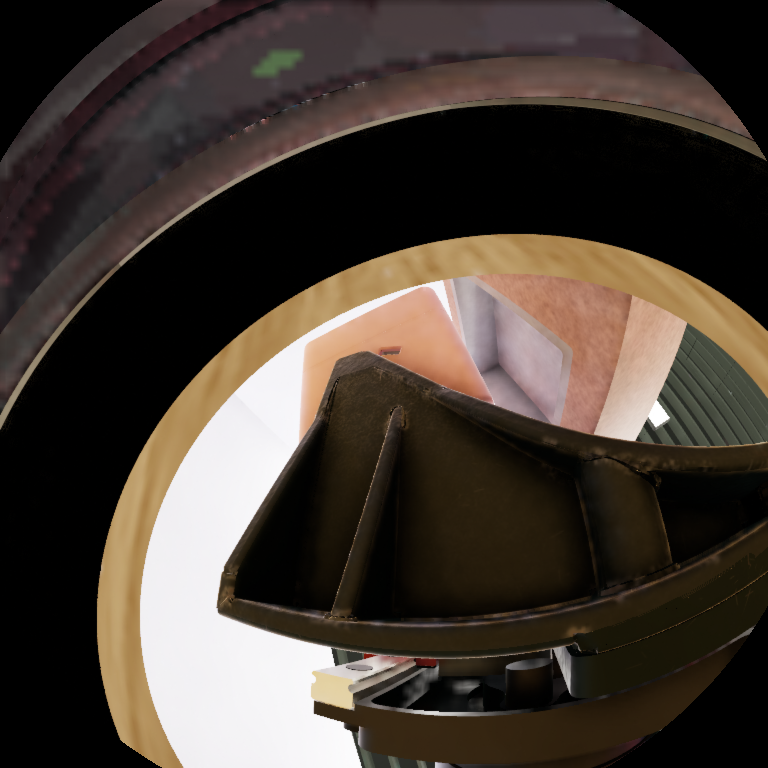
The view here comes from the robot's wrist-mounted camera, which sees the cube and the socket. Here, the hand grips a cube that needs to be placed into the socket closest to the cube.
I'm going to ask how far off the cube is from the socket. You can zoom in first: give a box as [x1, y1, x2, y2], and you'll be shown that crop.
[350, 180, 680, 510]
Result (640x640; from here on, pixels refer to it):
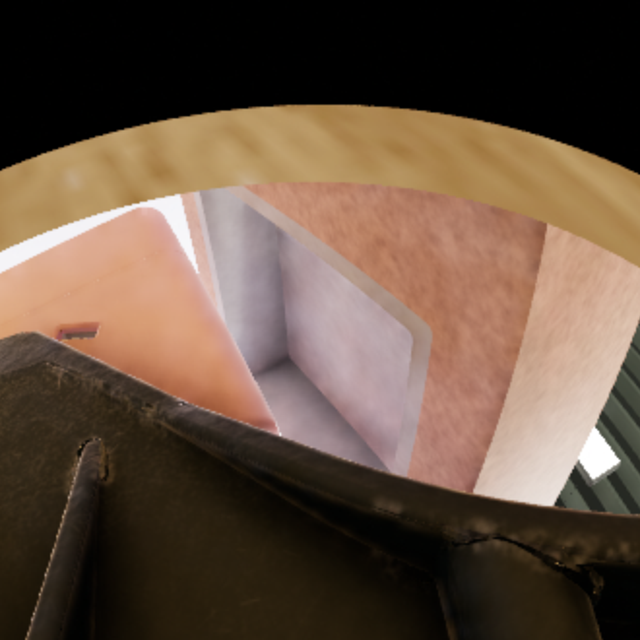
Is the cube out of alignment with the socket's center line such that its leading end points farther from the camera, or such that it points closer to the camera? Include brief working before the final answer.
If it were straight, the cube would be seen about 74° from end-on
It's seen about 86° from end-on
Its rear end leans 86 - 74 = 12° farther from the camera, so its leading end points closer to the camera
So: Closer
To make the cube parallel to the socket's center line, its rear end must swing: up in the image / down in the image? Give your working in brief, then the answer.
Leading end at (243, 389)
10 mm back along its center line: (197, 409)
If it were straight, that would be at (198, 411)
The difference has a component of 2.6 px up in the image
At about 5.18 px/mm, that's 2.6 / 5.18 = 0.5 mm
Its rear end leans asin(0.5 / 10) = 3° that way, so its leading end points down in the image
So: Down
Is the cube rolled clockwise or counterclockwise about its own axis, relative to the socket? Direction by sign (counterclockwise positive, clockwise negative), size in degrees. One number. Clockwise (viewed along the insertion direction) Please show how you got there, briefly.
Across its leading end, its midline runs from (198, 300) to (300, 513)
Matched to the socket, that would run from (200, 303) to (300, 510)
So it's rolled about 2° clockwise
So: -2
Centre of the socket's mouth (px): (294, 367)
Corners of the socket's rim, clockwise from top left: (193, 167), (413, 334), (372, 563), (236, 383)
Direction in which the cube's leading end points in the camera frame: [0.89, -0.39, -0.21]
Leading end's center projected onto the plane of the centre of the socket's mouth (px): (292, 365)
